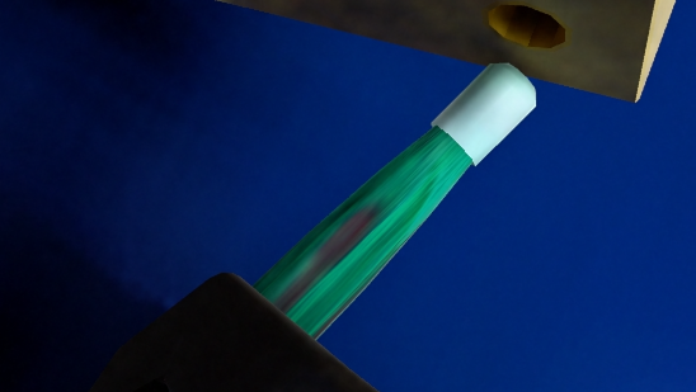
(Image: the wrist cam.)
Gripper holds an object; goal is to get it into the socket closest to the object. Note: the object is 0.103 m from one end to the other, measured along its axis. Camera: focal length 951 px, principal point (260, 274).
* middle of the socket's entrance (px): (526, 26)
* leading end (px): (521, 76)
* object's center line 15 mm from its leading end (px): (398, 198)
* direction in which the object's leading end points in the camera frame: [0.70, -0.70, -0.10]
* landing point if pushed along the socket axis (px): (529, 57)
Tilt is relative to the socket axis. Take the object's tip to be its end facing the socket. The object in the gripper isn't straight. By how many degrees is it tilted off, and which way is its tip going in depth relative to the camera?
10°, tip toward the camera
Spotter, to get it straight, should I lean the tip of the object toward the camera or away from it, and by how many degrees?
Away from the camera, 10°
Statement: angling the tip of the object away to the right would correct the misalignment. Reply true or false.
false
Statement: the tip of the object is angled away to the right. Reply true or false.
true
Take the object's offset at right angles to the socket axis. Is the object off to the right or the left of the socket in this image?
The right
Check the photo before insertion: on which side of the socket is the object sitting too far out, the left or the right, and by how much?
The right, 1 mm
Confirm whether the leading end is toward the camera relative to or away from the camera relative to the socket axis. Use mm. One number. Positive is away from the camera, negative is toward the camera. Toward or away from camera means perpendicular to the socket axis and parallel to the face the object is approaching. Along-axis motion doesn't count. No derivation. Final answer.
5
